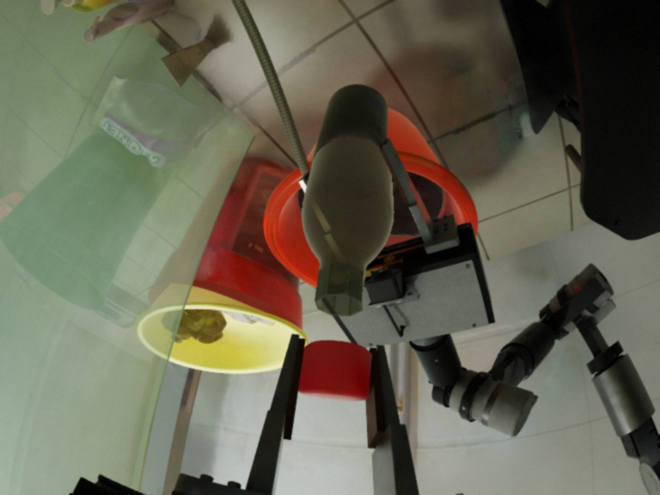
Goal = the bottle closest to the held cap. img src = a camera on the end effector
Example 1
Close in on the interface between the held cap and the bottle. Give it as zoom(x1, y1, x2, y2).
zoom(230, 260, 450, 480)
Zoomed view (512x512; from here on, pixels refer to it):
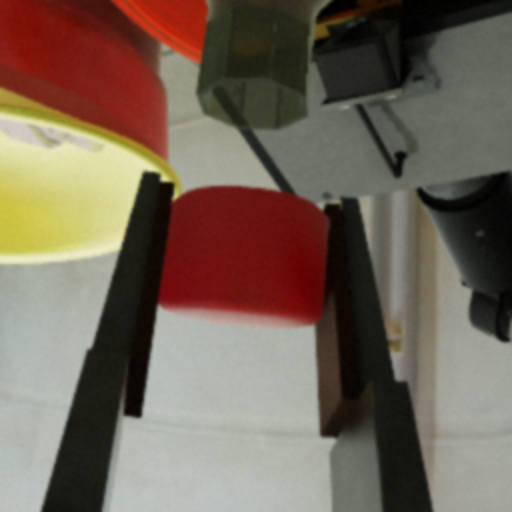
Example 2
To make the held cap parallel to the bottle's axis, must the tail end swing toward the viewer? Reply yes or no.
yes
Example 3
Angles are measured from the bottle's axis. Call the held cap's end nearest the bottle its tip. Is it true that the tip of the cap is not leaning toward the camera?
No
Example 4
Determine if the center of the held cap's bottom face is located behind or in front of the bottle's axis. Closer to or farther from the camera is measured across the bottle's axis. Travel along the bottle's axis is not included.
in front
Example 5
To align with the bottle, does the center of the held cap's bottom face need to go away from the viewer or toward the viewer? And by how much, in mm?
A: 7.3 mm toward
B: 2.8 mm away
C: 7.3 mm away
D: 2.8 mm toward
C
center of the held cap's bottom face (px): [250, 206]
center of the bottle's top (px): [252, 106]
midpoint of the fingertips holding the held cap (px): [245, 217]
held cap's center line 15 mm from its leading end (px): [242, 280]
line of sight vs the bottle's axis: 61.8°
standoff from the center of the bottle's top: 26.7 mm
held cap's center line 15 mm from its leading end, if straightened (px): [243, 278]
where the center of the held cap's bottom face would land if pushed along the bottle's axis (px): [260, 90]
